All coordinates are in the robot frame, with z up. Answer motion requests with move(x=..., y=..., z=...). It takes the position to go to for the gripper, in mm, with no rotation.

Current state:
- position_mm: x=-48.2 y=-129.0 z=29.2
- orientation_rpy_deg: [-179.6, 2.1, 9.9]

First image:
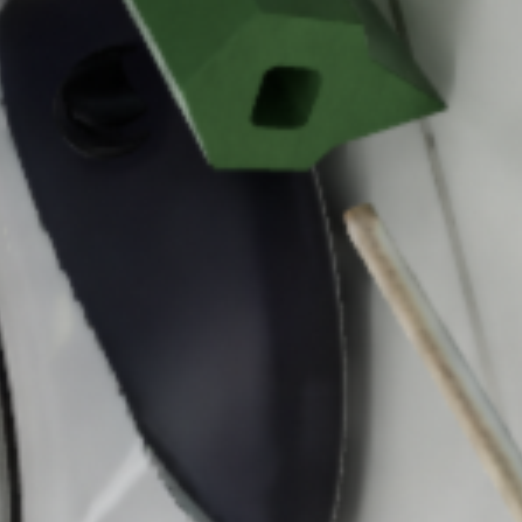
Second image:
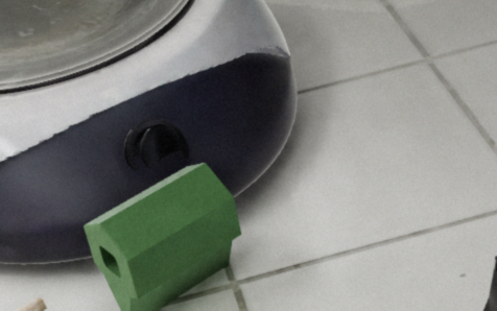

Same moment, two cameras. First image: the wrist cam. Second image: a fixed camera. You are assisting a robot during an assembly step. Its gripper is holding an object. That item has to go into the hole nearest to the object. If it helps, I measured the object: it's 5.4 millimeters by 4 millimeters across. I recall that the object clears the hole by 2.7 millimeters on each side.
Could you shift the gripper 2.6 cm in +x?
move(x=-22.2, y=-129.0, z=29.2)
